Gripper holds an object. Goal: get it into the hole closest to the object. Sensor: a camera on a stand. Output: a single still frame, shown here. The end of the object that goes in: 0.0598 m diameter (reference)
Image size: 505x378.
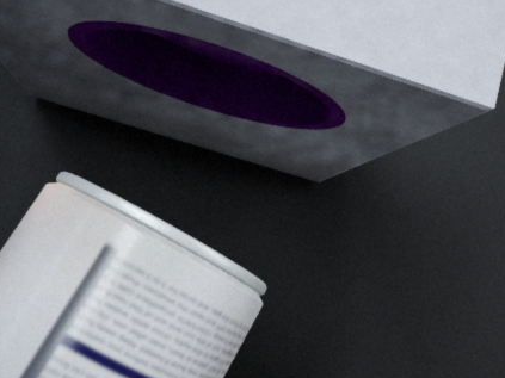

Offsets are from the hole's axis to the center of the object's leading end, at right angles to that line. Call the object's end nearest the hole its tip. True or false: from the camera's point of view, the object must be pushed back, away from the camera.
False
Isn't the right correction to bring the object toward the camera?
Yes
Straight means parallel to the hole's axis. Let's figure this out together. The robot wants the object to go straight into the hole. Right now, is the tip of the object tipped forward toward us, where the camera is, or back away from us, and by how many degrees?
Back away from us, 2 degrees.
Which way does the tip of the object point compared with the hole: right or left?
Right
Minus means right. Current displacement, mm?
-1.3 mm
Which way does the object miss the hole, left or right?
right
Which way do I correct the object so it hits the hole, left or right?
left
